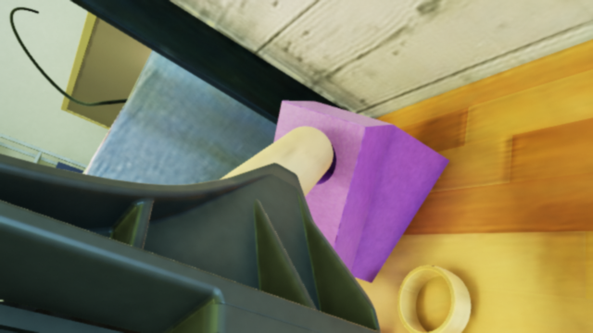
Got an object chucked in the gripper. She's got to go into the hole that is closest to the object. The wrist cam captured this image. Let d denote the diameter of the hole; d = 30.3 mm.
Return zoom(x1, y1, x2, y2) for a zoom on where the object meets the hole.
zoom(240, 90, 370, 220)
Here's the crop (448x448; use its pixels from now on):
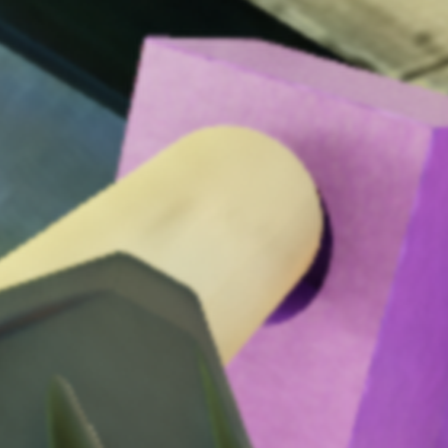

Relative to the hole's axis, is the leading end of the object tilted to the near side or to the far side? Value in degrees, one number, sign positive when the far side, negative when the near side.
10.5

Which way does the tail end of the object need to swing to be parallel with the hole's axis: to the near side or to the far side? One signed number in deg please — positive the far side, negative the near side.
10.5

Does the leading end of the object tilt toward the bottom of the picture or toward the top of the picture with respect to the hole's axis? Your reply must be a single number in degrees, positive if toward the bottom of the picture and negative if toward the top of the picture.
-13.6

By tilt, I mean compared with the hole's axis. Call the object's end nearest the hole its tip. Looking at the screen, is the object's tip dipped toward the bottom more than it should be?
No

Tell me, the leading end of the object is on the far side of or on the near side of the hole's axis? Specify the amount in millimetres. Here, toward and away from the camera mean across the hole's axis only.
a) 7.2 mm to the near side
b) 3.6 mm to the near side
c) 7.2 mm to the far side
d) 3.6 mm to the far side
b
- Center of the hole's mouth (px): (251, 237)
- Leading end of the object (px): (234, 213)
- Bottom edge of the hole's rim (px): (268, 326)
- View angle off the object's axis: 25.5°
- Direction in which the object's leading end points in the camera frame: [0.35, -0.32, 0.88]
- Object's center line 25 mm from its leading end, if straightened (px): (141, 229)
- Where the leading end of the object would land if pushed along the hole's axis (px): (265, 208)
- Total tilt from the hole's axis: 17.1°
